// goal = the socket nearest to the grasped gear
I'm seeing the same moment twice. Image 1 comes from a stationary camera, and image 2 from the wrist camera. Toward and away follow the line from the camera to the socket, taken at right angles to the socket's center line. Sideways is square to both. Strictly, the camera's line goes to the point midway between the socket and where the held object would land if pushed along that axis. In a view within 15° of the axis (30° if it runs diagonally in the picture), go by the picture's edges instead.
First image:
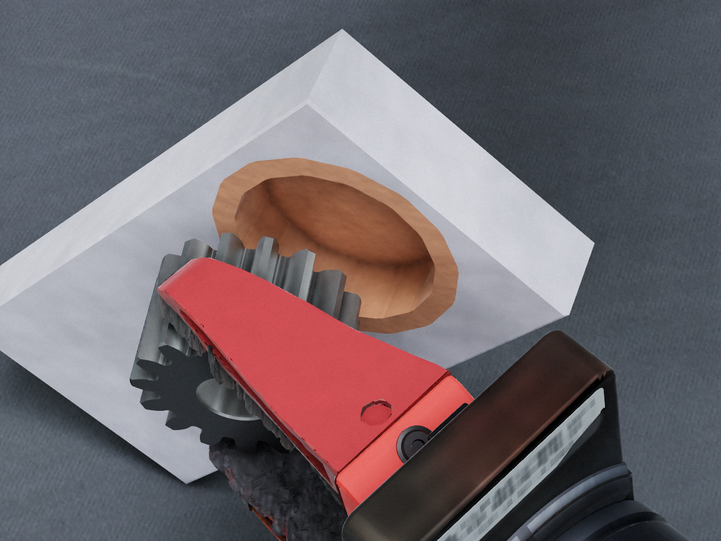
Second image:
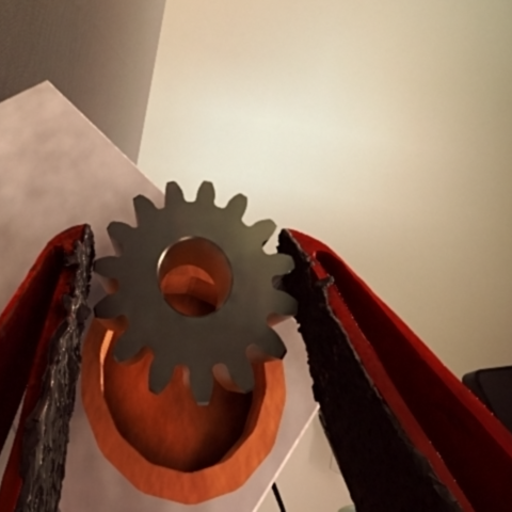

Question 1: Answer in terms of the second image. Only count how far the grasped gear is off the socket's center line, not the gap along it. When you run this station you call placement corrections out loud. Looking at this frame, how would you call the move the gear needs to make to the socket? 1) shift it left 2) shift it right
2

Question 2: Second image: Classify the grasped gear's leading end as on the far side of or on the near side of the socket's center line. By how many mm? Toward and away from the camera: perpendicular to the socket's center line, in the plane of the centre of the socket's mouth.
9.8 mm to the far side

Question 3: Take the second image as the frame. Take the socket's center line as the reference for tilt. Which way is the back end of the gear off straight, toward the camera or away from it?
Toward the camera, by 10°.

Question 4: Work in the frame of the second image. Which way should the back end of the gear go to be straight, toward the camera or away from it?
Away from the camera, by 10°.
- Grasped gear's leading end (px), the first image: (259, 294)
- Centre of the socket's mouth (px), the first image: (334, 249)
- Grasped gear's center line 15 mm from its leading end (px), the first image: (245, 355)
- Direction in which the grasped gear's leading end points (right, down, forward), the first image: [0.16, -0.81, 0.57]
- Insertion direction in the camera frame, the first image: [0.33, -0.75, 0.58]
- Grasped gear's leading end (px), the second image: (188, 296)
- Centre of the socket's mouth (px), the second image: (183, 359)
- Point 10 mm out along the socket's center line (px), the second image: (188, 349)
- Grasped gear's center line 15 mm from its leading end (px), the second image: (191, 284)
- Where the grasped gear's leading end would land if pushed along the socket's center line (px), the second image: (181, 314)
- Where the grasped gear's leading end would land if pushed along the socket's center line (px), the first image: (285, 240)
